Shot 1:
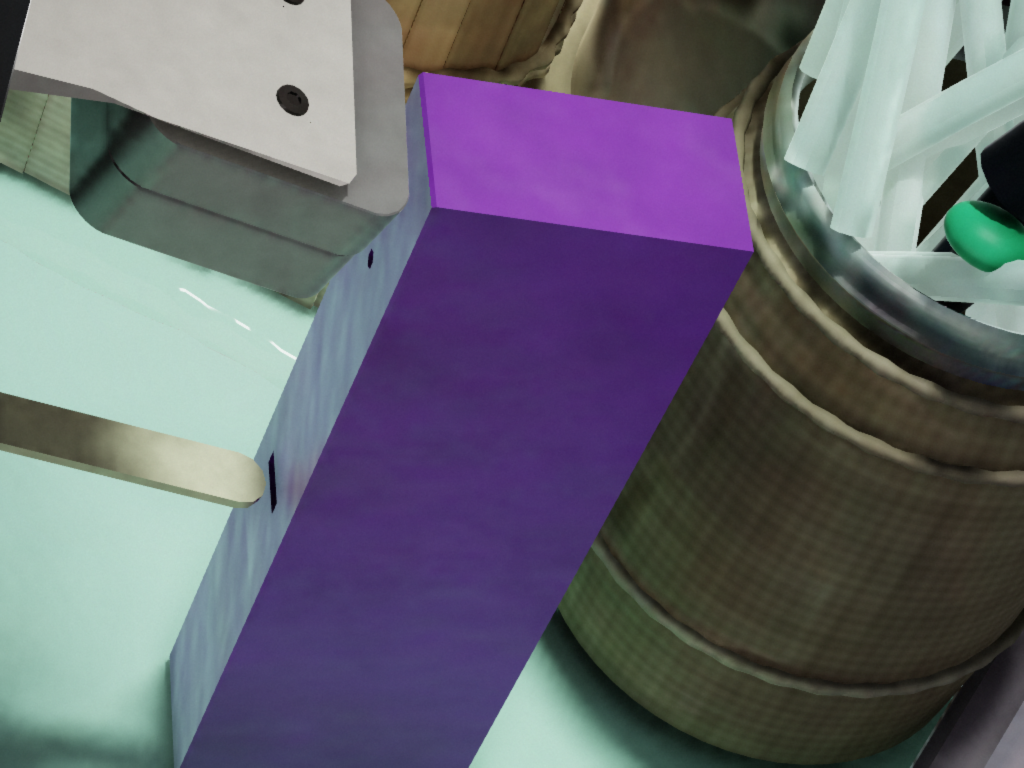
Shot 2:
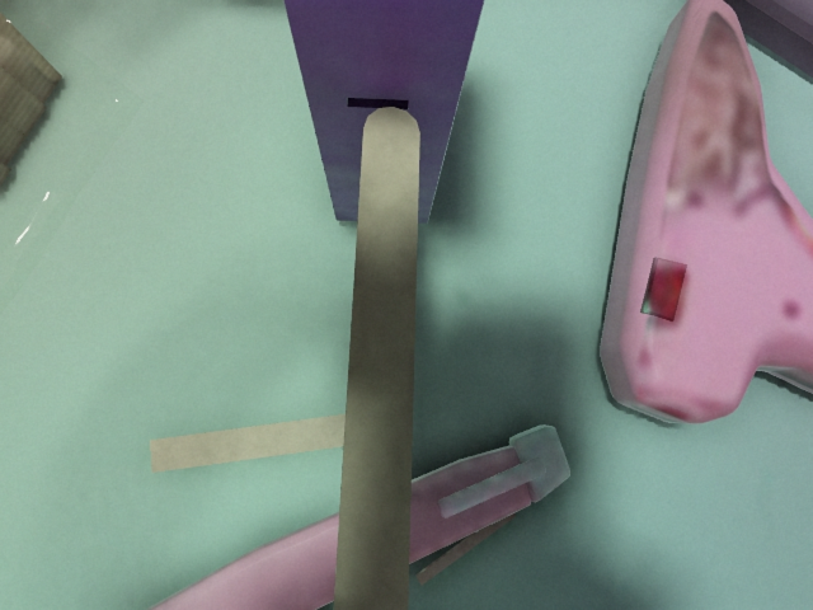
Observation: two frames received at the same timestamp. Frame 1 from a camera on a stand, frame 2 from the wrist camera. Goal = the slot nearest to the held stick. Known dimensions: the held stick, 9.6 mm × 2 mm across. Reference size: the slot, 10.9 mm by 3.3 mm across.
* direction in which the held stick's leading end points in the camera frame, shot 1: [0.88, 0.24, 0.41]
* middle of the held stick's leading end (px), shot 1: (263, 486)
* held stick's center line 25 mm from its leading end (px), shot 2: (386, 240)

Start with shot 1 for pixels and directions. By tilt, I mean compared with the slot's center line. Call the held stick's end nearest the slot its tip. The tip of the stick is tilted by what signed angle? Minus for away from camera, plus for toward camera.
-8°

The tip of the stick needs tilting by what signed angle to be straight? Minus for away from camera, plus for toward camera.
+8°
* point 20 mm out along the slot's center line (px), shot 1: (154, 468)
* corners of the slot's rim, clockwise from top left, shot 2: (346, 97), (408, 100), (407, 109), (347, 106)
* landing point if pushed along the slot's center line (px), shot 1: (276, 488)

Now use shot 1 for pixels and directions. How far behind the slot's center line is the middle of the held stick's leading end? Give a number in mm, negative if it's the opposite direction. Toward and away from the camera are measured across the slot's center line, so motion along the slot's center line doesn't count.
-3

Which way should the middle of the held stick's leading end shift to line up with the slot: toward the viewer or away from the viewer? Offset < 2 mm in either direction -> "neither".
away

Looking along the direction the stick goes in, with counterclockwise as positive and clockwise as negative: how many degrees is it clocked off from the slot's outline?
-5°

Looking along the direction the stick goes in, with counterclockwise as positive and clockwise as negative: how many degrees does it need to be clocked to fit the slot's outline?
5°
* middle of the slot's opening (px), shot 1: (272, 482)
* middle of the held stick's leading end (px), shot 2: (392, 110)
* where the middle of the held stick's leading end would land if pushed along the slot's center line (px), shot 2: (392, 98)
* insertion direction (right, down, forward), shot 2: [0.02, -0.99, 0.17]
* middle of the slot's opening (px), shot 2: (377, 103)
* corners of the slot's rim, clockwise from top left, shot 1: (273, 450), (276, 503), (271, 514), (268, 462)
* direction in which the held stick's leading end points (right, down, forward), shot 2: [0.03, -0.94, 0.34]
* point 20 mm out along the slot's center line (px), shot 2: (374, 212)

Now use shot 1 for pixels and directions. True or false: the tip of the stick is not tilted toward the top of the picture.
True

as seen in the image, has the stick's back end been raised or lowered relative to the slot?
it's been raised.

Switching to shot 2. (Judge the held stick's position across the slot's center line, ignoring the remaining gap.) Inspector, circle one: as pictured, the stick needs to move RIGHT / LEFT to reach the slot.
Left

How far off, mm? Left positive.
-3 mm
